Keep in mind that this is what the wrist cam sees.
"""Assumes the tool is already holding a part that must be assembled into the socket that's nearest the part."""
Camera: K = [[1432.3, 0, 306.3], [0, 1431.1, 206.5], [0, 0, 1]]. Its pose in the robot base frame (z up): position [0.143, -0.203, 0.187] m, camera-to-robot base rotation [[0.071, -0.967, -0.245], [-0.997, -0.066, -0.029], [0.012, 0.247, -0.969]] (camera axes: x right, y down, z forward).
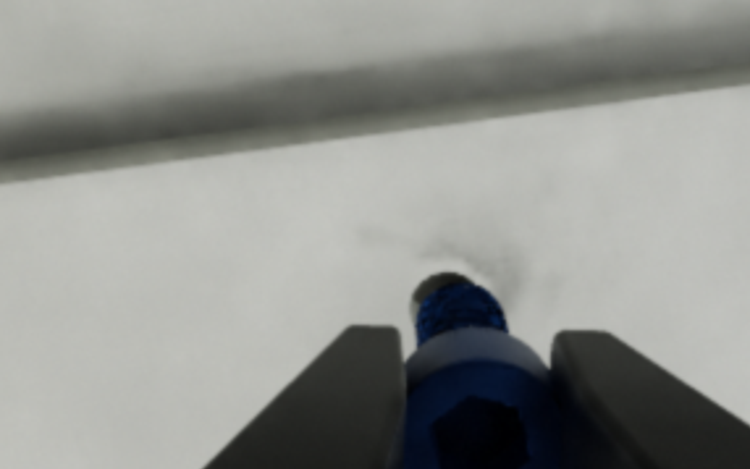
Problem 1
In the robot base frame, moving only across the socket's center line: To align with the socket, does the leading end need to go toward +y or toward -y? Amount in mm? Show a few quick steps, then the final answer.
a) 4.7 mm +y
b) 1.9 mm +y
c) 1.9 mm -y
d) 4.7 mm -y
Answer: Move to the right ≈ -0.7 mm, along [0.40, -0.92, 0.00]
Move further from the camera ≈ 13.3 mm, along [-0.92, -0.40, 0.00]
y: -0.7 × -0.92 + 13.3 × -0.4 = -4.7 mm
Final answer: d
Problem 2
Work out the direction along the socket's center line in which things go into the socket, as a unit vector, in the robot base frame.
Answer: [0.00, 0.00, -1.00]
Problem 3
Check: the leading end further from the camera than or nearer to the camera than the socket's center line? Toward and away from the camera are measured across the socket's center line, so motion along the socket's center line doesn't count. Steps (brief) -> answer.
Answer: Leading end at (459, 323), socket at (447, 307)
Gap along the axis ≈ 43.2 mm
Pushed straight in, it lands at (418, 206)
Its miss has a component of 104.8 px nearer to the camera
Scale that way ≈ 7.86 px/mm
Offset = 104.8 / 7.86 = 13.3 mm
Final answer: nearer
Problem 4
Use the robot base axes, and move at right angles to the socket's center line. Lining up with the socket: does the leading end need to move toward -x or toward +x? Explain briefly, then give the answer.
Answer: Move to the right ≈ -0.7 mm, along [0.40, -0.92, 0.00]
Move further from the camera ≈ 13.3 mm, along [-0.92, -0.40, 0.00]
x: -0.7 × 0.4 + 13.3 × -0.92 = -12.5 mm
Final answer: -x
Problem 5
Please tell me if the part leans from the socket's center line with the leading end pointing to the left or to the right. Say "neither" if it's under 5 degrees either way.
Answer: neither
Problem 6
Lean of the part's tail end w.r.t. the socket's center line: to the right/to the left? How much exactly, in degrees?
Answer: 3 degrees left
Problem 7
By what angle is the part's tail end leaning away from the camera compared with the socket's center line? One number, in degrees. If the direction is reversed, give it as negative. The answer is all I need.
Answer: -2
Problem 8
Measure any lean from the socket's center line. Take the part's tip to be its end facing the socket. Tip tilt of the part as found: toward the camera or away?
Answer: As found, the tip is tilted 2° away from the camera.
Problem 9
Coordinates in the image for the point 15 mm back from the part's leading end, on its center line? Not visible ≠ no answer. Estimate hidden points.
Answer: (469, 380)
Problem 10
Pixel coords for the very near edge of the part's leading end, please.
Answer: (445, 282)
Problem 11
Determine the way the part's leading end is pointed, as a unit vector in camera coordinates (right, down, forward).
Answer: [0.05, -0.23, 0.97]
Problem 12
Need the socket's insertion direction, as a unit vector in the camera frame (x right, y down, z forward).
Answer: [-0.01, -0.25, 0.97]
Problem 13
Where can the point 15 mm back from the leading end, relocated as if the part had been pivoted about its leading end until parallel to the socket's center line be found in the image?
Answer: (481, 383)
